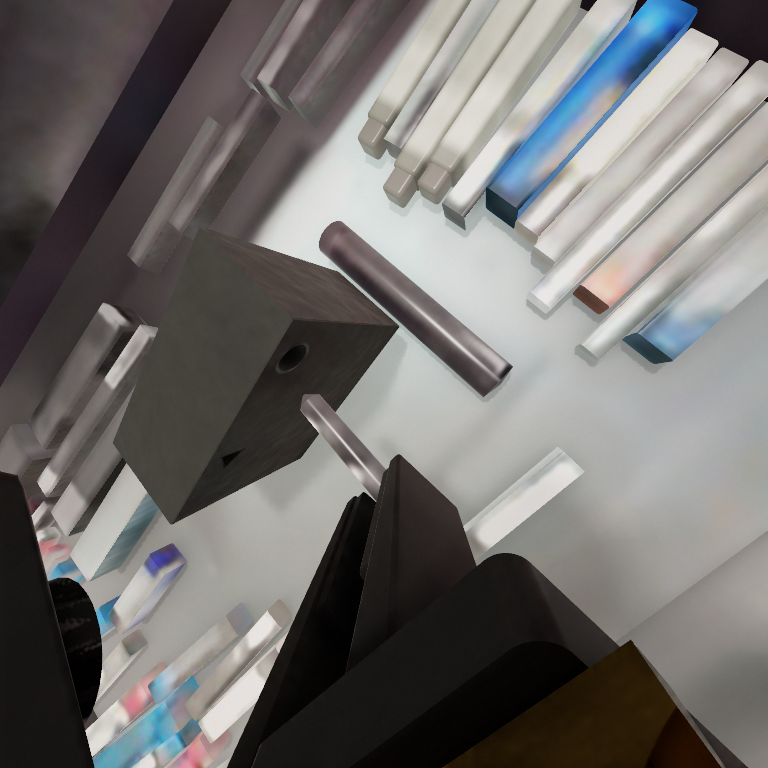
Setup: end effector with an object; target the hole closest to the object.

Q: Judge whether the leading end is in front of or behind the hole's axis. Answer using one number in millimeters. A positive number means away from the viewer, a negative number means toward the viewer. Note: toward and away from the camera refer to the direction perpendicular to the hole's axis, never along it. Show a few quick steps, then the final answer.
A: Leading end at (303,395), hole at (292,358)
Gap along the axis ≈ 11.6 mm
Pushed straight in, it lands at (281,371)
Its miss has a component of 2.7 px away from the viewer
Scale that way ≈ 1.41 px/mm
Offset = 2.7 / 1.41 = 1.9 mm
=> 1.9
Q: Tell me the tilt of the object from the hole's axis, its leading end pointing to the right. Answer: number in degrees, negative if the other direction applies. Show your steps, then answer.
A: Leading end at (303,395)
30 mm back along its center line: (364,465)
If it were straight, that would be at (367,462)
The difference has a component of 3.9 px to the left
At about 3.35 px/mm, that's 3.9 / 3.35 = 1.2 mm
Its back end leans asin(1.2 / 30) = 2° that way, so its leading end points to the right
=> 2
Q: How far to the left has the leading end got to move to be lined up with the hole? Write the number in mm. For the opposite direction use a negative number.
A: -5.8
